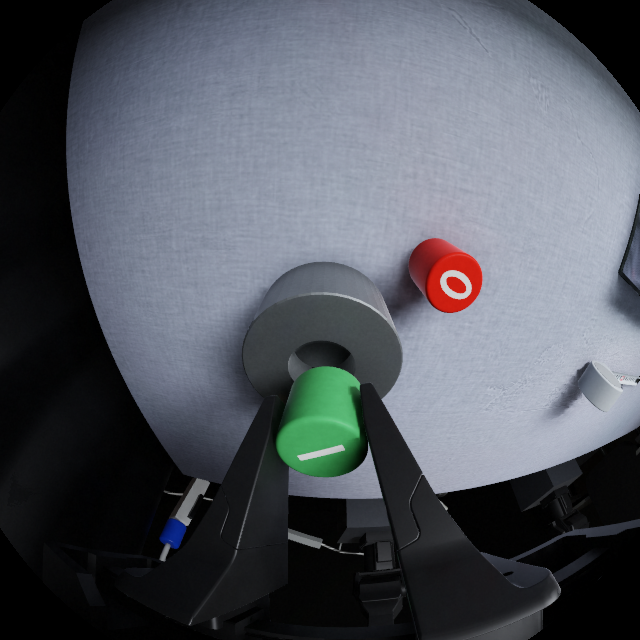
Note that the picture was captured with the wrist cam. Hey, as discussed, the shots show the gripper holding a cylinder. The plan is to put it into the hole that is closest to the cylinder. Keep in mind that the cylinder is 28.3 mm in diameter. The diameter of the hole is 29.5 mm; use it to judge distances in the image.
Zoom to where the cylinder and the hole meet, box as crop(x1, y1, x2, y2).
crop(210, 290, 430, 510)
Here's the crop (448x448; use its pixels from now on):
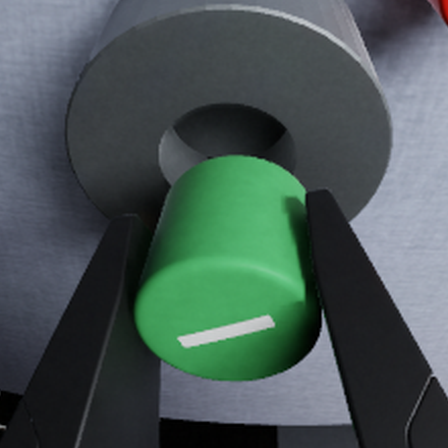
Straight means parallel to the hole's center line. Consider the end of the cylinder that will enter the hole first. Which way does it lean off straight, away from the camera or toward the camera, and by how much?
Away from the camera, 9°
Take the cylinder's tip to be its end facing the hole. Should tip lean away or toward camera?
toward
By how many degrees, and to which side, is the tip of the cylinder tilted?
3° to the right
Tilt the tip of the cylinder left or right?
Left
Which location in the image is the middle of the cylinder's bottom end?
(238, 216)
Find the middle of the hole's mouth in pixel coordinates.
(227, 160)
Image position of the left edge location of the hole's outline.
(158, 157)
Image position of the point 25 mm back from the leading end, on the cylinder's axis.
(227, 311)
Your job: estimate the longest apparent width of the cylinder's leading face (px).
149 px
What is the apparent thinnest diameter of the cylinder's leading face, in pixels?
117 px
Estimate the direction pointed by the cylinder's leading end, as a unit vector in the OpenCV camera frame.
[0.09, -0.35, 0.93]
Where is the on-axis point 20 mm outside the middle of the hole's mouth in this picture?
(224, 229)
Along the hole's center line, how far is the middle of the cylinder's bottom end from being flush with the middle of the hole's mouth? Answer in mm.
15.9 mm
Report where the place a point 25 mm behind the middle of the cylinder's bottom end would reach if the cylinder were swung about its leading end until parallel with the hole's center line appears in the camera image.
(236, 326)
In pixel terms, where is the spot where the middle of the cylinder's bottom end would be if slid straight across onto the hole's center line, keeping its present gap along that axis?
(225, 213)
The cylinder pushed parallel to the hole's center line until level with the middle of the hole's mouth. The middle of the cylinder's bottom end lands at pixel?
(239, 162)
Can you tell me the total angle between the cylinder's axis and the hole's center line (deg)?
10°
